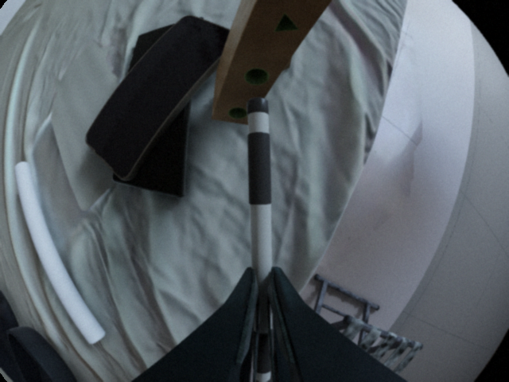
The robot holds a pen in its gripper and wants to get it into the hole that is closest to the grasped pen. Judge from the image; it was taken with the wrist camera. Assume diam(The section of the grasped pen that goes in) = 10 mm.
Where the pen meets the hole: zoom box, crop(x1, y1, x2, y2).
crop(200, 60, 330, 190)
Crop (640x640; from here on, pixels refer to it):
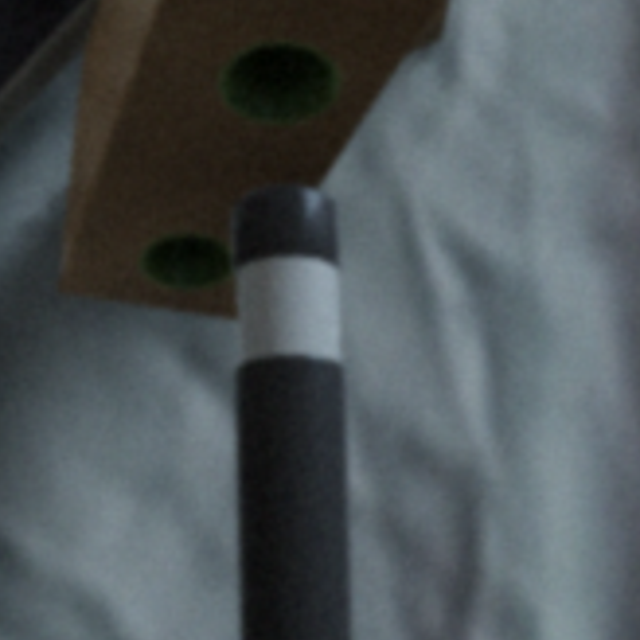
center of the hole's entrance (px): [279, 84]
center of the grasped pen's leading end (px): [284, 201]
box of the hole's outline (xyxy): [224, 44, 335, 121]
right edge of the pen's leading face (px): [338, 200]
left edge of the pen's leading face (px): [231, 203]
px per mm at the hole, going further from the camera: 6.8
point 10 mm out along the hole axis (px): [282, 154]
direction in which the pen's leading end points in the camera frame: [-0.02, -1.00, -0.01]
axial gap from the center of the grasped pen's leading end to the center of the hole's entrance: 15.5 mm
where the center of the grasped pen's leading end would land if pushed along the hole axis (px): [280, 88]
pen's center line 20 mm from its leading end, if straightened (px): [290, 383]
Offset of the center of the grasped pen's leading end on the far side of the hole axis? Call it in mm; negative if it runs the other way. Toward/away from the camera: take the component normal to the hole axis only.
0.6
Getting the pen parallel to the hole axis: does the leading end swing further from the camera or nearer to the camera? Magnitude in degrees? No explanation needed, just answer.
16° further
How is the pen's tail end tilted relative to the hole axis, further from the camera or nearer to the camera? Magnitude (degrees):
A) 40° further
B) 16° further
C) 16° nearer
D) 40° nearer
B
